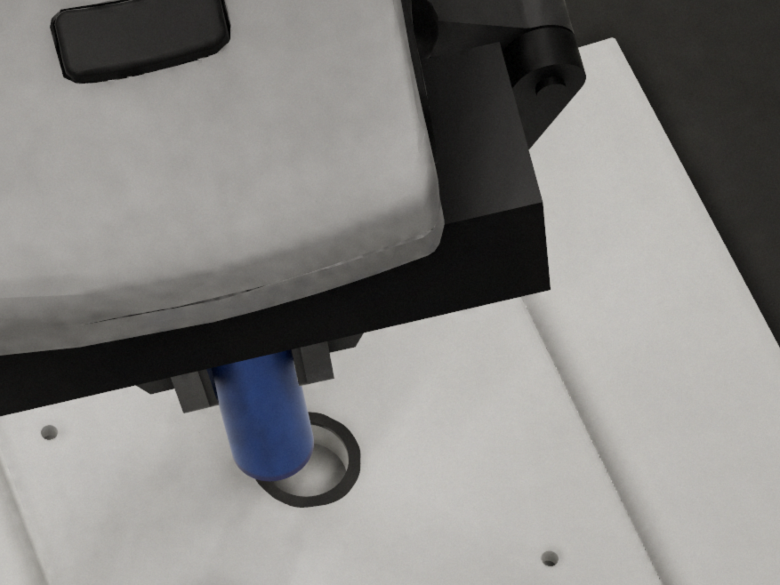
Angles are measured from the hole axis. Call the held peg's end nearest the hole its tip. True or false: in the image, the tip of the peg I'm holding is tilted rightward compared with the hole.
True
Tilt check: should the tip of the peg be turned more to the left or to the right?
left
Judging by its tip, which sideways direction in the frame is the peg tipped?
Right
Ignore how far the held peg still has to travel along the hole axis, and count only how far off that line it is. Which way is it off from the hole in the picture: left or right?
Left
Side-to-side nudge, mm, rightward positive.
6.5 mm
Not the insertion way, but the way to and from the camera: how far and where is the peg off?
6.2 mm too close to the camera
